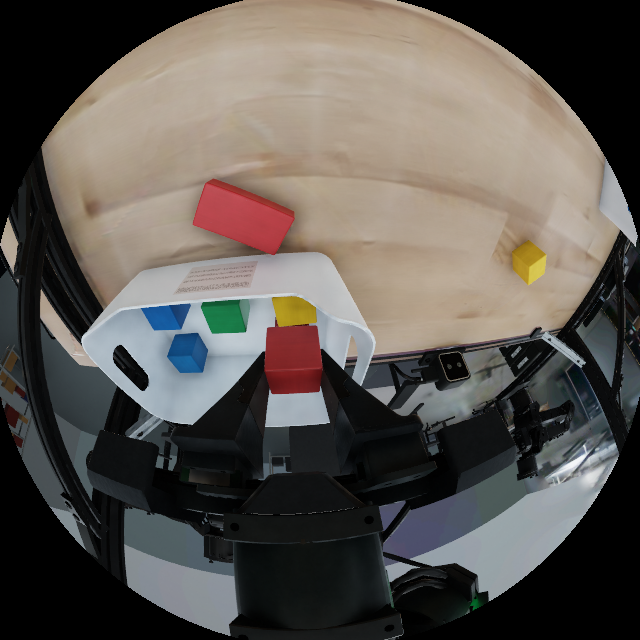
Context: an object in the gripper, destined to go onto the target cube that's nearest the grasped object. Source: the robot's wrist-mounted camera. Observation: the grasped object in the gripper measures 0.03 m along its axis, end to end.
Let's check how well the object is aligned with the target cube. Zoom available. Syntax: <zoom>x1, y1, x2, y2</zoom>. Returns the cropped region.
<zoom>230, 280, 360, 410</zoom>
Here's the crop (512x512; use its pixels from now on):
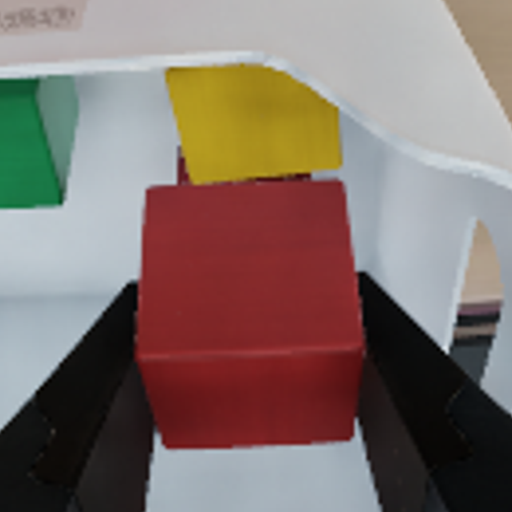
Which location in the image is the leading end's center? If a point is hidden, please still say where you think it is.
(247, 240)
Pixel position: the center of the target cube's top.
(257, 123)
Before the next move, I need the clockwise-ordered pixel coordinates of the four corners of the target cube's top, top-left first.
(160, 69), (335, 50), (344, 171), (190, 187)
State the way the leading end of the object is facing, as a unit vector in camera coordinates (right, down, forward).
[-0.10, -0.73, 0.67]
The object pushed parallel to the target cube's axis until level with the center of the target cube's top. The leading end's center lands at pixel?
(244, 123)
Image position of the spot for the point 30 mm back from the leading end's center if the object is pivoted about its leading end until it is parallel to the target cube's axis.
(254, 403)
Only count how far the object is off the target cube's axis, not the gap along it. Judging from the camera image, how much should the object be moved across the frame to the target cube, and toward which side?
2.4 mm toward the right
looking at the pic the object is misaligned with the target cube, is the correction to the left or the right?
to the right
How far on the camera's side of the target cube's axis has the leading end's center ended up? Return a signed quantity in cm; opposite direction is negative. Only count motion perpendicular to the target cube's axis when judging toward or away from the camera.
0.01
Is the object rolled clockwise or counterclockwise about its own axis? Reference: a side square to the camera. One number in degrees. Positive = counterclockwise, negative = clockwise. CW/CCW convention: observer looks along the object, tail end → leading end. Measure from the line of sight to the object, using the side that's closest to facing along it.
1.0
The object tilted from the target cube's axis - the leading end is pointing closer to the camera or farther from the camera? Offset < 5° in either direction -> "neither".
neither
